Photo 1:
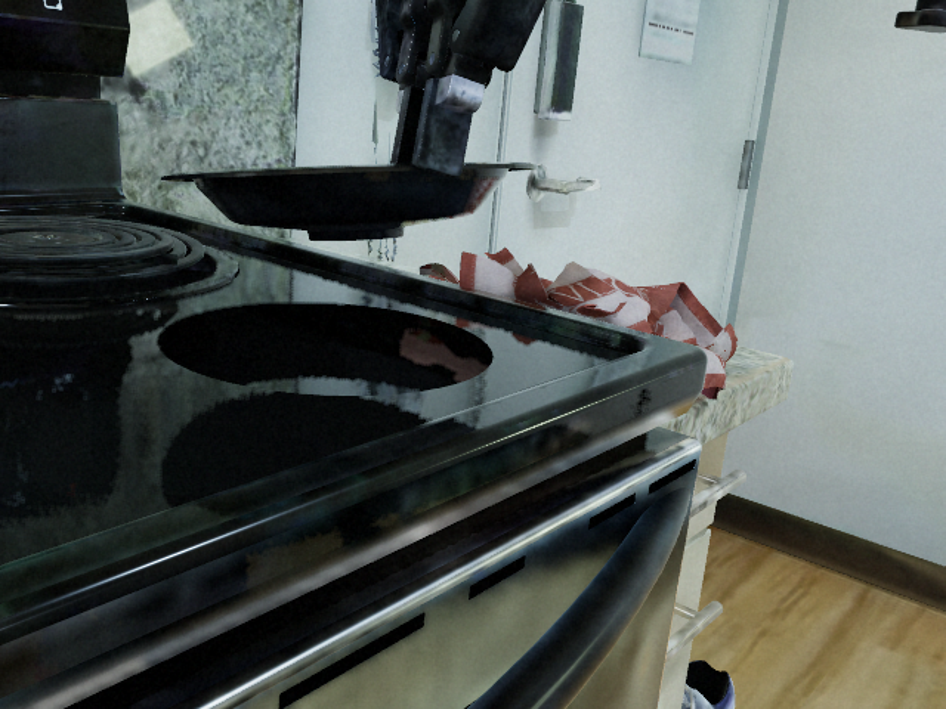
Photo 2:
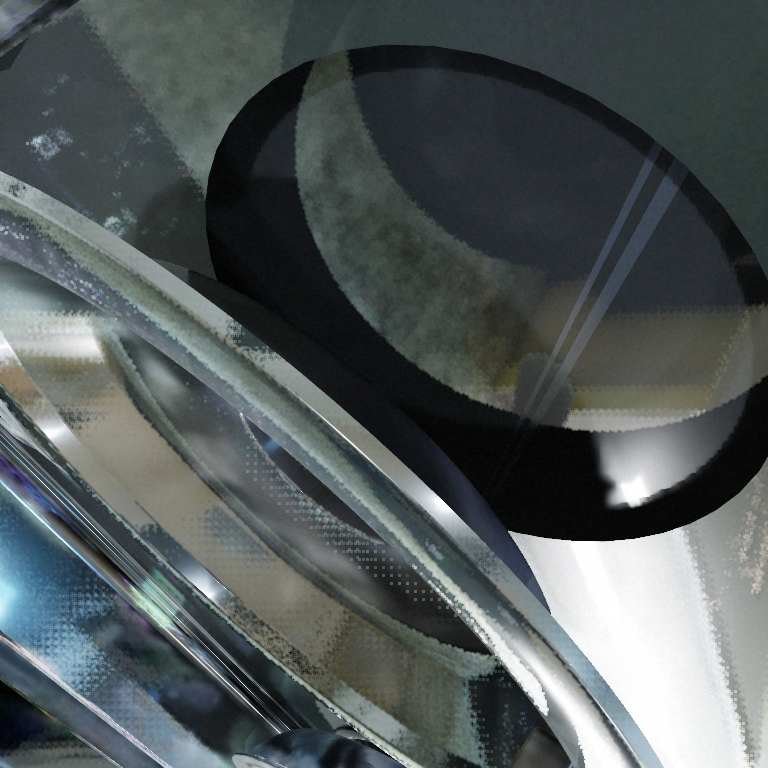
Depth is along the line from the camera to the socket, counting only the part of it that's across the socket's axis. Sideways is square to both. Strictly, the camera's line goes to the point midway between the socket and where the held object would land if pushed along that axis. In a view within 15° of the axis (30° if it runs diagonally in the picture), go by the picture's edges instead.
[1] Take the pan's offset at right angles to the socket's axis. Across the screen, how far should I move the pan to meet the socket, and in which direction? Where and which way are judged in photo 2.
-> 9.6 mm to the right
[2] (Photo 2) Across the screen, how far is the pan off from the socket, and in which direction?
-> 9.6 mm to the left
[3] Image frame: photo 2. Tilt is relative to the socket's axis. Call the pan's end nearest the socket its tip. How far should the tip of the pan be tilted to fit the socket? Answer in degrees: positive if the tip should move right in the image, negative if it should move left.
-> -6°
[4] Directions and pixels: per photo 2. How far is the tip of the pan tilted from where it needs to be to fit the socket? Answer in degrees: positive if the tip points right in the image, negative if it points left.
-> +6°
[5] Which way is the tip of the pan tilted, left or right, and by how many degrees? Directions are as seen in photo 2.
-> Right, 6 degrees
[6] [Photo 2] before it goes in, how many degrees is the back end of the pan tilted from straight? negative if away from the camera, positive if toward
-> -7°
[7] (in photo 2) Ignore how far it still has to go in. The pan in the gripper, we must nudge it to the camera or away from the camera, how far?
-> Away from the camera, 10.4 mm.
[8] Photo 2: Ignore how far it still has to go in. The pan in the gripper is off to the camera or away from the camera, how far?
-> To the camera, 10.4 mm.
